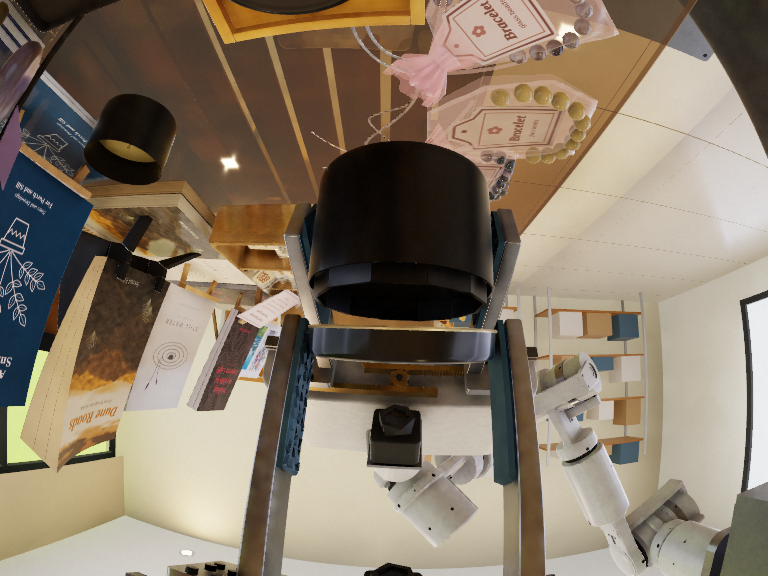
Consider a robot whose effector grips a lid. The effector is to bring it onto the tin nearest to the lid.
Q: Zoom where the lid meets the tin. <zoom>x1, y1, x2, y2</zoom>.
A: <zoom>210, 180, 510, 480</zoom>
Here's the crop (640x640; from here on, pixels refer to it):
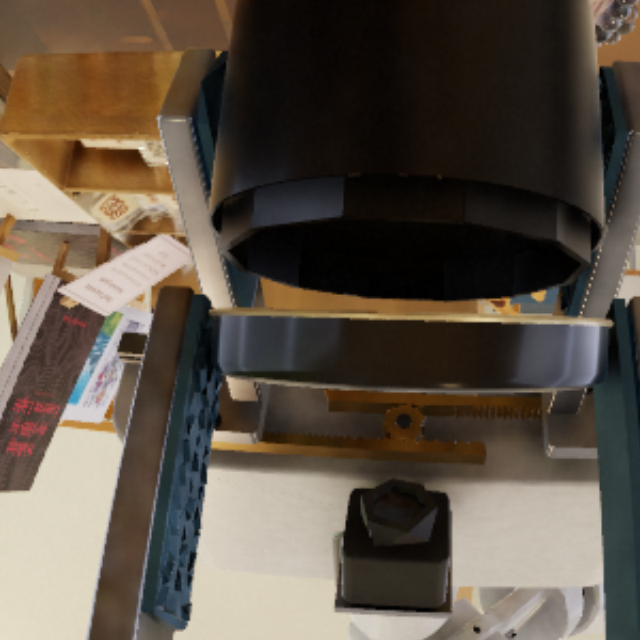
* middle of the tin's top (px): (404, 268)
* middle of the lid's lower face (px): (411, 317)
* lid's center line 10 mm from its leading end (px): (409, 377)
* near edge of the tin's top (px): (405, 216)
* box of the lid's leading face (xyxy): [209, 307, 612, 323]
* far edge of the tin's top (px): (403, 301)
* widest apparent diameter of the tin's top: 368 px
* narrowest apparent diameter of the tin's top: 82 px
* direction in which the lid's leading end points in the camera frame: [0.03, -0.99, 0.13]
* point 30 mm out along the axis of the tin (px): (395, 456)
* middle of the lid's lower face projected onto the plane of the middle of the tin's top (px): (412, 278)
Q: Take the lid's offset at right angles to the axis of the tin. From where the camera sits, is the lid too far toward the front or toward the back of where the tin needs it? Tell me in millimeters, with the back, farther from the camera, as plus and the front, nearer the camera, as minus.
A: +7 mm
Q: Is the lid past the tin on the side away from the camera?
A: Yes
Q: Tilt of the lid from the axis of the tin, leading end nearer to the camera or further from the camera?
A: nearer
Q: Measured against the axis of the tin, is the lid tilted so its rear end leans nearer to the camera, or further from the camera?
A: further
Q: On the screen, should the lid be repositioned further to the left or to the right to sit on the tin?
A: It should be repositioned further to the left.
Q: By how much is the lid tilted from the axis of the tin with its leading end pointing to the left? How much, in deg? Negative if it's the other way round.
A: 1
